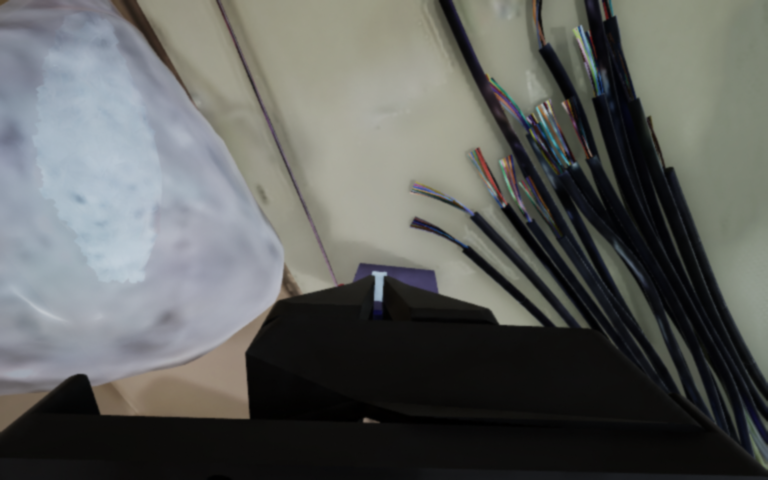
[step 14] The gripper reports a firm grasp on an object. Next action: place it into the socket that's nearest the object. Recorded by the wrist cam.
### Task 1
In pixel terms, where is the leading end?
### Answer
(378, 300)
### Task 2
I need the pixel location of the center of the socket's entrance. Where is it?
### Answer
(373, 311)
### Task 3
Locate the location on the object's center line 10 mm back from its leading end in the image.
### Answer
(379, 280)
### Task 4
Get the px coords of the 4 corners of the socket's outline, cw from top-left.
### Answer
(365, 308), (382, 310), (381, 315), (363, 313)
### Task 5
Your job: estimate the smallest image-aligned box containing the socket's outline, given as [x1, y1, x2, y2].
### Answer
[363, 308, 382, 315]
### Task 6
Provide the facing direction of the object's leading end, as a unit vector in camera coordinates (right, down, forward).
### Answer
[-0.08, 0.95, 0.32]
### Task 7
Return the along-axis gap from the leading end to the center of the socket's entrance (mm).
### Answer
5.1
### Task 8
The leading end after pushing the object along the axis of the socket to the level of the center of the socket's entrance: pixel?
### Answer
(377, 310)
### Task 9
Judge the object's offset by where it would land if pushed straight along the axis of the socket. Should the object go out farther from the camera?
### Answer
No
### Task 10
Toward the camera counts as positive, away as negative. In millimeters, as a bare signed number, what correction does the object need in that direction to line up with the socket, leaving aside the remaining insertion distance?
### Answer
1.6
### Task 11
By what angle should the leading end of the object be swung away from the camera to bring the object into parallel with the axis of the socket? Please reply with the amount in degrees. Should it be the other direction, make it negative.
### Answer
0
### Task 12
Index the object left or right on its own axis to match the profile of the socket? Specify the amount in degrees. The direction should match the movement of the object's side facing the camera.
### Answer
Can't tell exactly from this view: somewhere between 20° left and 9° right. A closer look or another angle would help.
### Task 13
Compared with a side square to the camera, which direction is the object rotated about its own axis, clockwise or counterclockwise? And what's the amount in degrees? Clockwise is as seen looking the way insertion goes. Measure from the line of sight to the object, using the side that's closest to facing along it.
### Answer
Can't tell exactly from this view: probably between 29° clockwise and 0°. A closer look or another angle would help.
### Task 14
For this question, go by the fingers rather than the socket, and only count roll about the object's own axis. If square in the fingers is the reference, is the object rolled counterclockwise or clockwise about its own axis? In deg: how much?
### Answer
Can't tell exactly from this view: probably between 20° clockwise and 8° counterclockwise. A closer look or another angle would help.
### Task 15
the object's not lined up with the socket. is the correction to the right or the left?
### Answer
to the left
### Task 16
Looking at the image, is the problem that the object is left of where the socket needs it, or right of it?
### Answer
It's right of it.
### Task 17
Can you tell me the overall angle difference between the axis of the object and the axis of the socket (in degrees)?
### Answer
0
